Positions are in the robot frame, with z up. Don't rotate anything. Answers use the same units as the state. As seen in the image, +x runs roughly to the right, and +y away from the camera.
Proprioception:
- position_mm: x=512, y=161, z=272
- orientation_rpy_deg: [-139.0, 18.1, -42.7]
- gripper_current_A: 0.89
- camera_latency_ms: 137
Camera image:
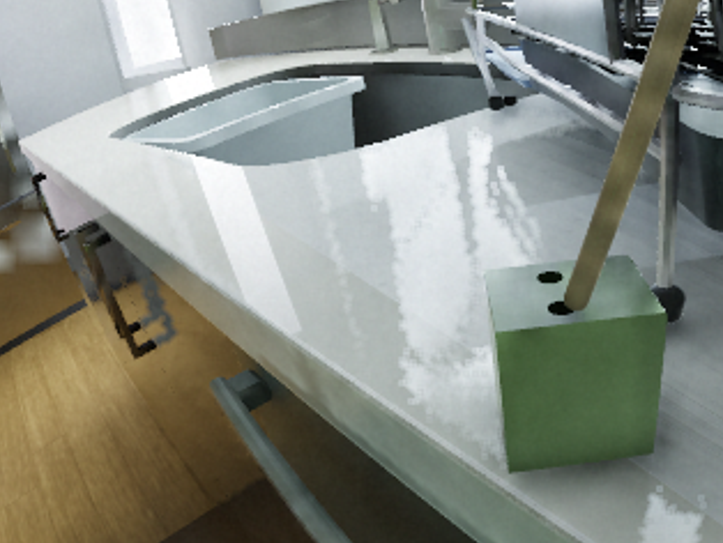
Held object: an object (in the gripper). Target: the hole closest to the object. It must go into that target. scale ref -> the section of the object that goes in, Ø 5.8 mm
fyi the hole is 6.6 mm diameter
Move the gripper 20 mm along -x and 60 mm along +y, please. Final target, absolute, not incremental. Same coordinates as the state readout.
x=492, y=221, z=272

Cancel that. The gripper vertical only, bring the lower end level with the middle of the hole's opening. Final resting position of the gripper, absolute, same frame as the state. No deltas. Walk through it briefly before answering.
Now at x=512, y=161, z=272
Move by x=0, y=0, z=-2
x: 512 + 0 = 512
y: 161 + 0 = 161
z: 272 - 2 = 270
Answer: x=512, y=161, z=270
